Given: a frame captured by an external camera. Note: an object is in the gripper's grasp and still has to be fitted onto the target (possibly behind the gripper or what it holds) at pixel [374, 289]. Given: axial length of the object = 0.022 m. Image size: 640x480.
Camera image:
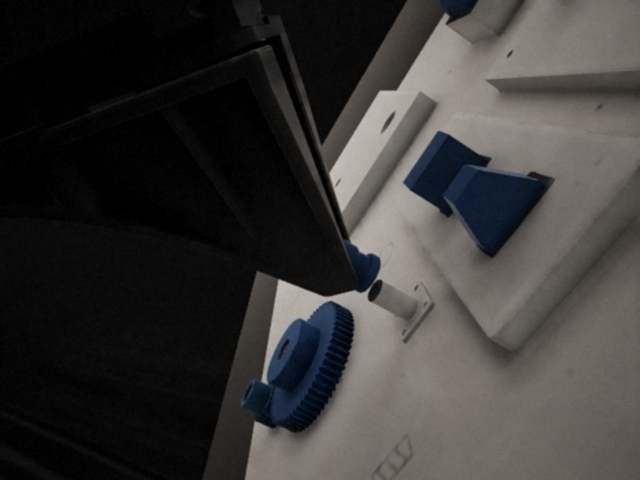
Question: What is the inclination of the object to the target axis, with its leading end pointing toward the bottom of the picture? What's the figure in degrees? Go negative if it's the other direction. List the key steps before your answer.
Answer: Leading end at (369, 275)
10 mm back along its center line: (345, 262)
If it were straight, that would be at (345, 261)
The difference has a component of 0.3 px toward the bottom of the picture
At about 2.9 px/mm, that's 0.3 / 2.9 = 0.1 mm
Its rear end leans asin(0.1 / 10) = 1° that way, so its leading end points toward the top of the picture
So: -1
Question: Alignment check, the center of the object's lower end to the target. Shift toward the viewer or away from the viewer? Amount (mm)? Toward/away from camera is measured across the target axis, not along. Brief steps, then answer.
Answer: Leading end at (369, 275), target at (374, 289)
Gap along the axis ≈ 3.2 mm
Pushed straight on, it lands at (377, 279)
Its miss has a component of 2.4 px away from the viewer
Scale that way ≈ 1.03 px/mm
Offset = 2.4 / 1.03 = 2.3 mm
So: toward, 2.3 mm
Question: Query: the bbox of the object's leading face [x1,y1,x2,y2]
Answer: [358, 257, 381, 293]
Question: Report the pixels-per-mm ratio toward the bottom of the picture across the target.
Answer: 2.9
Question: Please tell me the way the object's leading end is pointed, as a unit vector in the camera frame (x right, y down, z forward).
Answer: [0.86, 0.47, 0.21]
